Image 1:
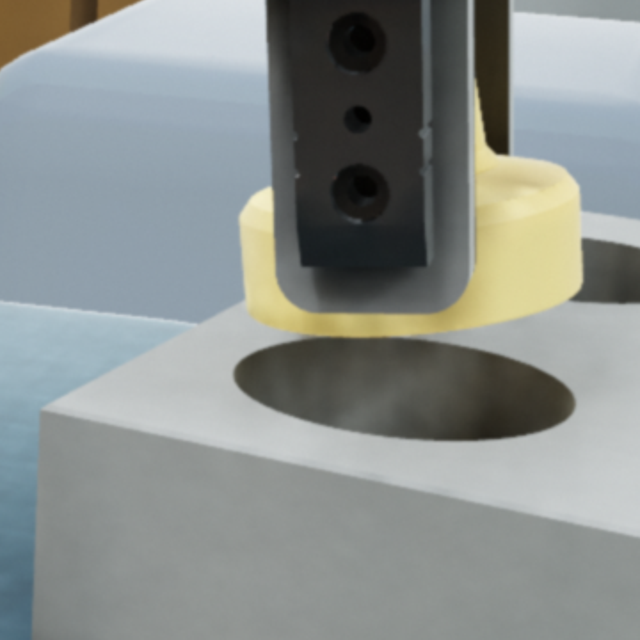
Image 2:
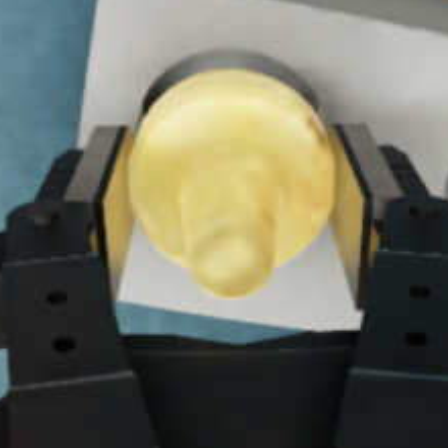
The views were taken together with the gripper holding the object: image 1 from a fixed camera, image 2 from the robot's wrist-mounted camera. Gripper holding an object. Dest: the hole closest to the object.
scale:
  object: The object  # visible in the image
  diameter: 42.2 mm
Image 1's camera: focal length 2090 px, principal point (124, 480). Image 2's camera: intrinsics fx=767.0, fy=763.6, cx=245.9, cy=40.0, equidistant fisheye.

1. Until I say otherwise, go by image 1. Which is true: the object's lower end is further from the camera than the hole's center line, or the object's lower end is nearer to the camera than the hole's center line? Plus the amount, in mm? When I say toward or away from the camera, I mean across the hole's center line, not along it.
0.4 mm further

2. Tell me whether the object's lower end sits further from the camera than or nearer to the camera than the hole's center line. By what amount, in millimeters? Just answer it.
0.4 mm further

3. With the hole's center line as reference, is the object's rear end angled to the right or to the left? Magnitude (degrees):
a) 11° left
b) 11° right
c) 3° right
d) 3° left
a

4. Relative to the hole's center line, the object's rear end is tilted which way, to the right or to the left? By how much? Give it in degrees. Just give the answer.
11° left

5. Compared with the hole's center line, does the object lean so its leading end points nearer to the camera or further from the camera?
nearer

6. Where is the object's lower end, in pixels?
(413, 298)

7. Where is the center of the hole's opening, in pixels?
(403, 385)

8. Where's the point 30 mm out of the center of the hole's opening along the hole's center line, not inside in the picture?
(427, 151)

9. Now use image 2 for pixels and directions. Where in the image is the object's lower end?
(231, 162)

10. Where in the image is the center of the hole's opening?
(229, 137)

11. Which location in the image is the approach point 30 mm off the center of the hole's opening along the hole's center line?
(228, 211)

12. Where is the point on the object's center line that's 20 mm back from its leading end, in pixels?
(231, 198)

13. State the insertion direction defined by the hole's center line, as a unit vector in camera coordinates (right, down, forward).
[-0.01, -0.37, 0.93]

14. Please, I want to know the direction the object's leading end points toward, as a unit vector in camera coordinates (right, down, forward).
[-0.02, -0.18, 0.98]

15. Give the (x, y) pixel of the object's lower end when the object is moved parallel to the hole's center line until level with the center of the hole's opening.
(231, 137)

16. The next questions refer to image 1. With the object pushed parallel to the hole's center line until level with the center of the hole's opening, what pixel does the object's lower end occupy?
(405, 384)
